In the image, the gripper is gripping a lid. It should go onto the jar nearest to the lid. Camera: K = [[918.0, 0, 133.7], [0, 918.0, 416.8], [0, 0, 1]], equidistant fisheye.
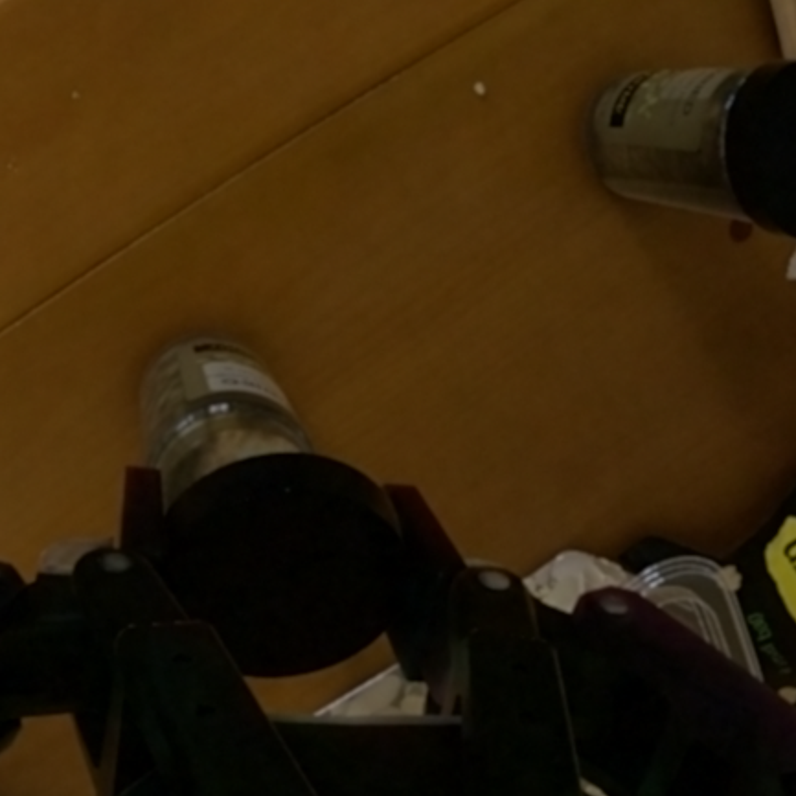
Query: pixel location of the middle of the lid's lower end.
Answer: (277, 552)
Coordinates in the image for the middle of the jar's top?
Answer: (239, 511)
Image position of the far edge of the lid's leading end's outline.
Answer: (306, 633)
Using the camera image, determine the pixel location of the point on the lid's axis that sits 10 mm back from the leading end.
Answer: (283, 592)
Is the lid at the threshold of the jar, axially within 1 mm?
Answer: no
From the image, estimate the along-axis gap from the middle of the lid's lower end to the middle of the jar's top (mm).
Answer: 30.7
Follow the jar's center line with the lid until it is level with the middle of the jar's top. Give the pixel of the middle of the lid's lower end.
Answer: (254, 486)
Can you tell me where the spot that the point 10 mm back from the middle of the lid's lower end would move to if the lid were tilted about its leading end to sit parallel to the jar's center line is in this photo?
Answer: (287, 579)
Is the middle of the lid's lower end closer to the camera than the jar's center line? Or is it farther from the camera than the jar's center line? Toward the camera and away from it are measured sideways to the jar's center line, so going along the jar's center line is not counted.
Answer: closer
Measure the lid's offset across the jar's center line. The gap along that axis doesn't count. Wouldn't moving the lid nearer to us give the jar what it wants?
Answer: No
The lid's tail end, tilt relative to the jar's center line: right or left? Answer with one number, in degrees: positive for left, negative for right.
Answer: 7
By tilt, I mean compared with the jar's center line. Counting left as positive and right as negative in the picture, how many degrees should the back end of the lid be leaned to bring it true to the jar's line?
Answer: -7°
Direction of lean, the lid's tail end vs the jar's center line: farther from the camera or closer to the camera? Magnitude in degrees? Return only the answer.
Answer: 13° farther
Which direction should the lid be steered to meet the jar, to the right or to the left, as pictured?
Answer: It should be steered to the left.
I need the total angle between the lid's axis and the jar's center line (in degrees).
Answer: 15
